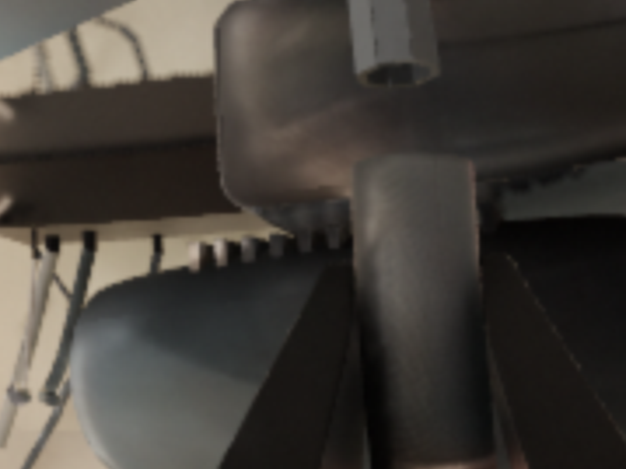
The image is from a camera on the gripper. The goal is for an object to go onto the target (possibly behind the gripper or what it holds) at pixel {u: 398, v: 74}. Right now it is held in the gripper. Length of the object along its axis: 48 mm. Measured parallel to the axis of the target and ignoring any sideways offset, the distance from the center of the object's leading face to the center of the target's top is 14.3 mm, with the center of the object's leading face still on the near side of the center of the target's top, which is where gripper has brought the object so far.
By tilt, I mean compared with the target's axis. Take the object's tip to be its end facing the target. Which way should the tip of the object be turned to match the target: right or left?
Left

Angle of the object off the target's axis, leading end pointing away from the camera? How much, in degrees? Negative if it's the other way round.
0
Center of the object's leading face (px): [411, 167]
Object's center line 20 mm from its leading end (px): [420, 310]
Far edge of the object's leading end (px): [412, 179]
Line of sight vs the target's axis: 71°
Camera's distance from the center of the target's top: 12.1 cm
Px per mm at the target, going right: 6.8
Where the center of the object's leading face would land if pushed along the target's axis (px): [397, 70]
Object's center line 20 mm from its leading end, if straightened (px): [433, 309]
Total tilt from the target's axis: 5°
